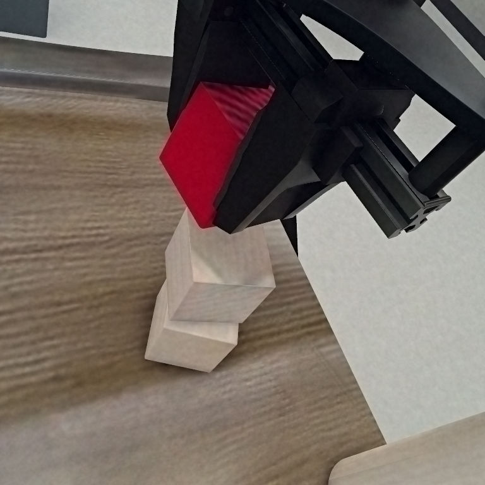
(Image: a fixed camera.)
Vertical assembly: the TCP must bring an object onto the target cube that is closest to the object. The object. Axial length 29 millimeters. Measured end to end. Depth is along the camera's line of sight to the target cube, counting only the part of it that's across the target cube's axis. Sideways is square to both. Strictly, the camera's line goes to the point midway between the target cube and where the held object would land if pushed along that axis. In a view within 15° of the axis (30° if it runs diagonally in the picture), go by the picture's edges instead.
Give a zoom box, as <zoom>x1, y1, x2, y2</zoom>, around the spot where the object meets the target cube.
<zoom>30, 40, 330, 340</zoom>
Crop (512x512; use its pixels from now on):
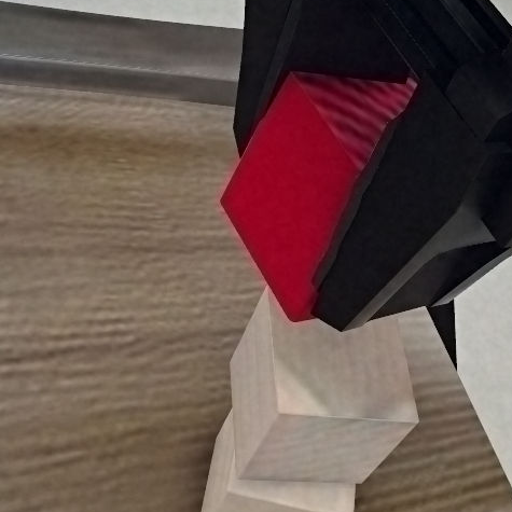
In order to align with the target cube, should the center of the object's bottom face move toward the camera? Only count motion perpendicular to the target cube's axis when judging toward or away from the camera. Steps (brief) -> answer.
Bottom at x=316, y=252, target cube at x=342, y=351
Gap along the axis ≈ 15.6 mm
Pushed straight on, it lands at x=289, y=302
Its miss has a component of 13.8 px away from the camera
Scale that way ≈ 3.7 px/mm
Offset = 13.8 / 3.7 = 3.7 mm
Answer: yes
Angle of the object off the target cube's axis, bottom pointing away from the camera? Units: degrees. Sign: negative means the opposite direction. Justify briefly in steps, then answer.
If it were straight, the object would be seen about 47° from end-on
It's seen about 52° from end-on
Its upper end leans 52 - 47 = 5° away from the camera, so its bottom points toward the camera
Answer: -5
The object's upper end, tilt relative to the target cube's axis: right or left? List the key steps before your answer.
Bottom at x=316, y=252
10 mm back along its center line: x=340, y=214
If it were straight, that would be at x=336, y=215
The difference has a component of 3.5 px right
At about 5.7 px/mm, that's 3.5 / 5.7 = 0.6 mm
Its upper end leans asin(0.6 / 10) = 3° that way, so its bottom points left
Answer: right
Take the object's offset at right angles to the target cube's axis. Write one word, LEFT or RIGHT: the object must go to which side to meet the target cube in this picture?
RIGHT
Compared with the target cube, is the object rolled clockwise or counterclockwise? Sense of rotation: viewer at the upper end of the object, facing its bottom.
counterclockwise
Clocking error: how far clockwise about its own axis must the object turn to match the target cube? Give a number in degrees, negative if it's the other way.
23
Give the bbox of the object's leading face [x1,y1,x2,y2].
[217, 194, 408, 323]
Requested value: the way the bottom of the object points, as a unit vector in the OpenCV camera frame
[-0.48, 0.58, 0.66]
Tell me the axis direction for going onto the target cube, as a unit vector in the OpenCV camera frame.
[-0.39, 0.55, 0.73]
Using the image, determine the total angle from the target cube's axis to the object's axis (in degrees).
6°
